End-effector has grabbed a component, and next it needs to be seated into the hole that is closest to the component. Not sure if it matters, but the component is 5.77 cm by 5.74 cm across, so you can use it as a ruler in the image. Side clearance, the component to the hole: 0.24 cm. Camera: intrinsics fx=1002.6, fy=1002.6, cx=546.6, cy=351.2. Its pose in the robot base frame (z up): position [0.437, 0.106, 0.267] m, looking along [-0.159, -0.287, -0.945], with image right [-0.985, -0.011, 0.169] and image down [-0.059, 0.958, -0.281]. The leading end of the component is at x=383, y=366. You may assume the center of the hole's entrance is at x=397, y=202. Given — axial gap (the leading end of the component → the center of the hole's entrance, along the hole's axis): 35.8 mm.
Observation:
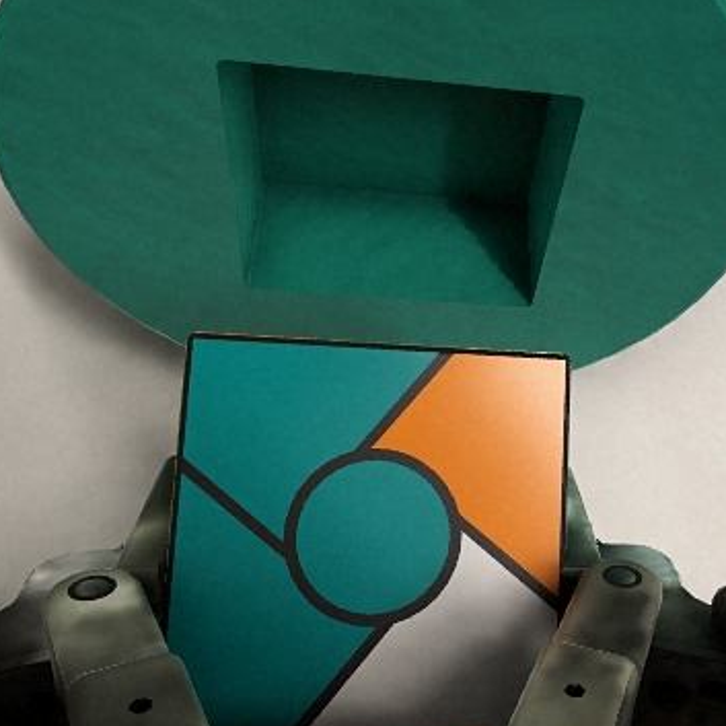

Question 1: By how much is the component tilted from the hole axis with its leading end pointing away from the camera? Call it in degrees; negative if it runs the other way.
-26
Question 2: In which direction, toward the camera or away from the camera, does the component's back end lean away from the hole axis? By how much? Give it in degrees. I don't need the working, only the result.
Away, 26°
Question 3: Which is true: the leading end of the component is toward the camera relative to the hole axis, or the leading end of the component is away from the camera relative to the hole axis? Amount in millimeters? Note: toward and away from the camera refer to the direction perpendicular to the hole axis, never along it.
Away, 3.7 mm
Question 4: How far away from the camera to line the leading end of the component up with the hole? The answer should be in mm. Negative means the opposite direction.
-3.7
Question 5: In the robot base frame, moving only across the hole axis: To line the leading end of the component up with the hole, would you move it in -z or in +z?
+z
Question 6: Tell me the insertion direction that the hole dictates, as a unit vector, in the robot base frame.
[0.00, -0.95, -0.30]
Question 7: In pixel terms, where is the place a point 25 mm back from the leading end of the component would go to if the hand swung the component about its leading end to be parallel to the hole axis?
x=376, y=493
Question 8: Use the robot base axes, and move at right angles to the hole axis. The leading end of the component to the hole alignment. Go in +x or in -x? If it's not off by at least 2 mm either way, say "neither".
neither
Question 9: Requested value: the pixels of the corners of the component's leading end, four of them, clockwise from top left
x=185, y=329, x=573, y=353, x=520, y=391, x=238, y=376
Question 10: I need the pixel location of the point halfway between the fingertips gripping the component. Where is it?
x=372, y=493
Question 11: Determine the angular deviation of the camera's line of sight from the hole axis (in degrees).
48°
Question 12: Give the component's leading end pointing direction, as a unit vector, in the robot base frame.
[0.00, -0.99, 0.14]
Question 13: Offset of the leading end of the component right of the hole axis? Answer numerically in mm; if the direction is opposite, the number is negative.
-0.8
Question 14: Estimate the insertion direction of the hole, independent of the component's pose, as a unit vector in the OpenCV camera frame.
[-0.04, -0.83, 0.56]
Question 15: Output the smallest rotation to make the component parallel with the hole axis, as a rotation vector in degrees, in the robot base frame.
[26, 0, 0]
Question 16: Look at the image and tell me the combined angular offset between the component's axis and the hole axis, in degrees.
26°
